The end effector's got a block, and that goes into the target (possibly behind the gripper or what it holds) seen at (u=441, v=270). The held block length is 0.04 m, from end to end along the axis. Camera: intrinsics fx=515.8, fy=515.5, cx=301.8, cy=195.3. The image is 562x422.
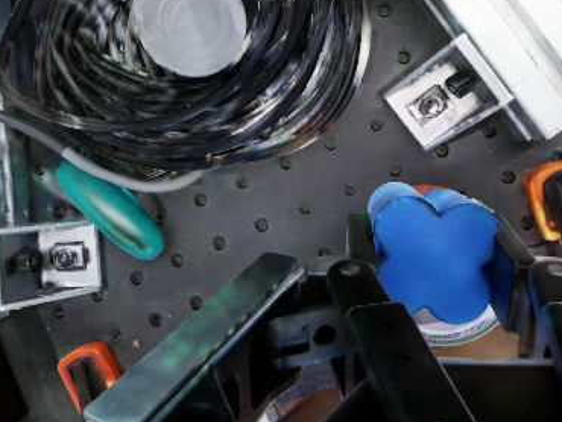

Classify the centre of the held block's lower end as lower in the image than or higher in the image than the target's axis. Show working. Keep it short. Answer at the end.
Leading end at (414, 234), target at (441, 270)
Gap along the axis ≈ 22.6 mm
Pushed straight in, it lands at (407, 224)
Its miss has a component of 45.4 px toward the top of the picture
Scale that way ≈ 2.38 px/mm
Offset = 45.4 / 2.38 = 19.1 mm
Final answer: Higher

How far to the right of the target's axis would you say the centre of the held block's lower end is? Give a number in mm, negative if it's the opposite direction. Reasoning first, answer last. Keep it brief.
Leading end at (414, 234), target at (441, 270)
Gap along the axis ≈ 22.6 mm
Pushed straight in, it lands at (407, 224)
Its miss has a component of 35.4 px to the left
Scale that way ≈ 2.46 px/mm
Offset = 35.4 / 2.46 = 14.4 mm
Final answer: -14.4

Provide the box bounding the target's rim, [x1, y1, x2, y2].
[371, 201, 513, 337]

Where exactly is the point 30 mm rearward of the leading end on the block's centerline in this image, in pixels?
(427, 253)

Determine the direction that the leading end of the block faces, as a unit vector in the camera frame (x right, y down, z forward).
[0.08, -0.13, 0.99]

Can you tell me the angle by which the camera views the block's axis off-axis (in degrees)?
14 degrees

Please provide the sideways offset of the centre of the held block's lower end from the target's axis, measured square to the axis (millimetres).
23.9 mm
